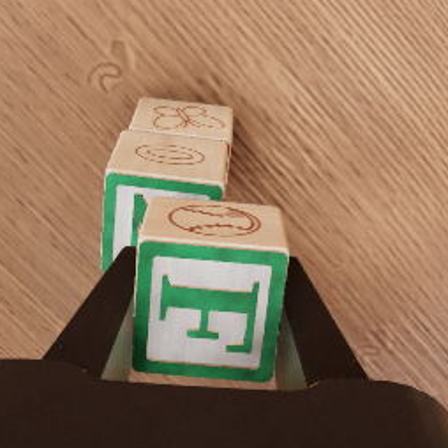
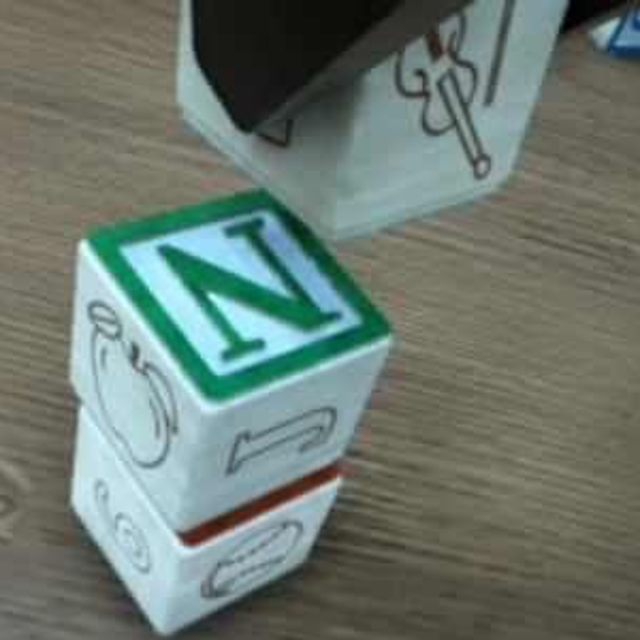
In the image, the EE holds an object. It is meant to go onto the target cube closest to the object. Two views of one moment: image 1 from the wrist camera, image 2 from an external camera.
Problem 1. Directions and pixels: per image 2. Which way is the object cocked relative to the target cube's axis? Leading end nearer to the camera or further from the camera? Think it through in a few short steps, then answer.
Leading end at (343, 153)
10 mm back along its center line: (359, 73)
If it were straight, that would be at (366, 81)
The difference has a component of 5.7 px further from the camera
At about 4.86 px/mm, that's 5.7 / 4.86 = 1.2 mm
Its back end leans asin(1.2 / 10) = 7° that way, so its leading end points nearer to the camera
So: nearer
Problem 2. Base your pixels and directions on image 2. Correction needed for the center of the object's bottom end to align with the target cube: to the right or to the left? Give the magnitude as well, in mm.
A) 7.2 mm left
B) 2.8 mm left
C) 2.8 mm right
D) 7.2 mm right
A
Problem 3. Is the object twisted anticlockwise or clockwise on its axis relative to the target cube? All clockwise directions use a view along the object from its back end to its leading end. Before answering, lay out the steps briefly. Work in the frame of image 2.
Across its leading end, its midline runs from (271, 94) to (423, 217)
Matched to the target cube, that would run from (273, 94) to (420, 217)
So it's rolled about 2° anticlockwise
So: anticlockwise
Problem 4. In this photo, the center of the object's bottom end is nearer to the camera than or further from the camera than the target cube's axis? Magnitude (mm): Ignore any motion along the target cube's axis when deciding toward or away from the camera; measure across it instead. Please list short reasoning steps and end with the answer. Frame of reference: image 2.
Image 2: leading end at (343, 153), target cube at (244, 283)
Image 1: leading end at (209, 259), target cube at (159, 231)
Let g be the gap along the axis, d the offset away from image 2's camera, and s the offset to the right in image 2
s ≈ 7.2 mm
In image 2 it looks 18.5 mm out along the axis: 0.73 g + 0.69 d - 0.03 s = 18.5
In image 1 it looks 3.9 mm out along the axis: 0.49 g - 0.67 d + 0.56 s = 3.9
Solving: g = 15.0 mm, d = 11.2 mm
So: further, 11.2 mm
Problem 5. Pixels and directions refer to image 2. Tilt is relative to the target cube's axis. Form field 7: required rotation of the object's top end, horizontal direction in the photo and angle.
Right, 6°
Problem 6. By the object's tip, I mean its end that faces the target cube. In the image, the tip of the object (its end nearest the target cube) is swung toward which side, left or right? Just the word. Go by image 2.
right
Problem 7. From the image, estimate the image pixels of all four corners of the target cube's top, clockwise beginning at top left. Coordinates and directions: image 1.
(105, 172), (223, 186), (210, 287), (100, 273)
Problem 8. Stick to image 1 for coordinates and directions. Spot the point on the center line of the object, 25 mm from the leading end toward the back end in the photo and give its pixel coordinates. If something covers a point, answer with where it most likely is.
(207, 305)
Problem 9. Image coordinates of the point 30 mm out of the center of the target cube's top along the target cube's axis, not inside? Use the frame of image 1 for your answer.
(145, 297)
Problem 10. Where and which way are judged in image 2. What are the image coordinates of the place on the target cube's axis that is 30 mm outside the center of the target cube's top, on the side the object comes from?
(298, 73)
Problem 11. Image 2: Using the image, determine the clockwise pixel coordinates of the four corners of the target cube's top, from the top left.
(80, 232), (272, 184), (397, 331), (210, 403)
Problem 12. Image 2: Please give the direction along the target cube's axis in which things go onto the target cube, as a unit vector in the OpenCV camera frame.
[-0.31, 0.53, 0.79]
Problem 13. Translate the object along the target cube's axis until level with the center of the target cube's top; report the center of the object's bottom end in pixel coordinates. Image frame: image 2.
(314, 245)
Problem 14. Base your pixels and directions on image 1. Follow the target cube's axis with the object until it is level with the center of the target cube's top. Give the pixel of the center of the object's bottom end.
(212, 229)
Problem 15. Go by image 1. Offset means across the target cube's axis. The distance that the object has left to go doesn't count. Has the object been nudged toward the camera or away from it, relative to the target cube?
Toward it
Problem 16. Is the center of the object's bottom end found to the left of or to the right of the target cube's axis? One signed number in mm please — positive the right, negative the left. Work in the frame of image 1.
13.0
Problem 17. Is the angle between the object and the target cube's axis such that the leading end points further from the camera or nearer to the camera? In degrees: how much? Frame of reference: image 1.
further, 9°
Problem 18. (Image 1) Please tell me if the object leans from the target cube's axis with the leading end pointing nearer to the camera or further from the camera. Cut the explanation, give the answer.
further
